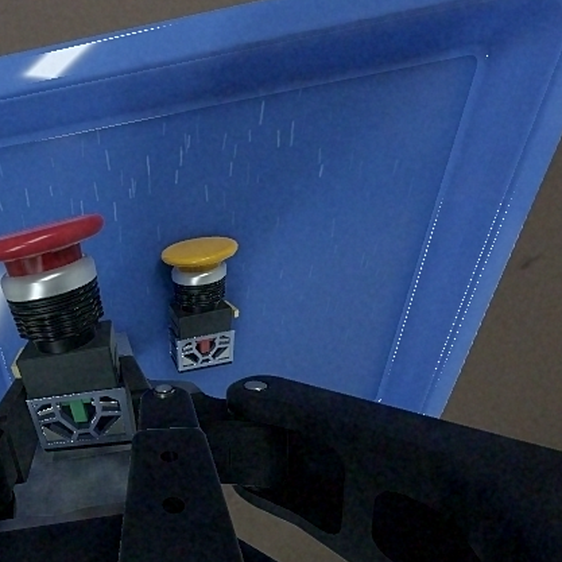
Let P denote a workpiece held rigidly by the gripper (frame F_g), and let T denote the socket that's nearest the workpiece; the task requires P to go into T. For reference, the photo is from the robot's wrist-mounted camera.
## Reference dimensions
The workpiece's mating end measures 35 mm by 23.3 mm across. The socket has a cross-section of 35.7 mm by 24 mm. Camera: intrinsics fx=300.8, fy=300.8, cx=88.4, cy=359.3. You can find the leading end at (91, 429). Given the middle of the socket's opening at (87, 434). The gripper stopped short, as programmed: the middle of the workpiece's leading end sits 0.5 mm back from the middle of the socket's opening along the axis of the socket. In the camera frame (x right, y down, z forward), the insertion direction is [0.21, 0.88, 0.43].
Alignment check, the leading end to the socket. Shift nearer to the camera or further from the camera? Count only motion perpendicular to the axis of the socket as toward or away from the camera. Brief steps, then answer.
Leading end at (91, 429), socket at (87, 434)
Gap along the axis ≈ 0.5 mm
Pushed straight in, it lands at (92, 430)
Its miss has a component of 2.7 px further from the camera
Scale that way ≈ 1.59 px/mm
Offset = 2.7 / 1.59 = 1.7 mm
Answer: Nearer
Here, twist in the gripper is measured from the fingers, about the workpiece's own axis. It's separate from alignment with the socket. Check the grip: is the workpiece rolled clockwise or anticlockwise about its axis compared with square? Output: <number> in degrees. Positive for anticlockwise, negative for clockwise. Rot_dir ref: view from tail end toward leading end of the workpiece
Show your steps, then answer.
Across its leading end, its midline runs from (50, 433) to (135, 424)
Square in the fingers, that would run from (50, 437) to (134, 420)
So it's rolled about 8° clockwise
Answer: -8
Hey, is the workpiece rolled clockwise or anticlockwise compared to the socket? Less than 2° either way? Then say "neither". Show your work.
Across its leading end, its midline runs from (50, 433) to (135, 424)
Matched to the socket, that would run from (50, 436) to (134, 421)
So it's rolled about 6° clockwise
Answer: Clockwise
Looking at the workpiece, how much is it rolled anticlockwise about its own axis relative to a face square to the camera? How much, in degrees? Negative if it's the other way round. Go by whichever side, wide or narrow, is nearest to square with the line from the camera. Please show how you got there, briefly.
Across its leading end, its midline runs from (50, 433) to (135, 424)
Square to the camera, that would run from (50, 441) to (133, 417)
So it's rolled about 15° clockwise
Answer: -15
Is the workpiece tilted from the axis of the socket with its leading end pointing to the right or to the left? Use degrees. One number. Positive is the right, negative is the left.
1
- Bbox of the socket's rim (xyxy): [40, 409, 136, 464]
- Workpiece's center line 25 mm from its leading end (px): (77, 377)
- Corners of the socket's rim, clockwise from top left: (48, 423), (128, 409), (136, 448), (40, 464)
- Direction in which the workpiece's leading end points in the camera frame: [0.22, 0.86, 0.45]
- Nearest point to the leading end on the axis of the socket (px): (87, 433)
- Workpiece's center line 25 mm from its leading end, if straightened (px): (78, 376)
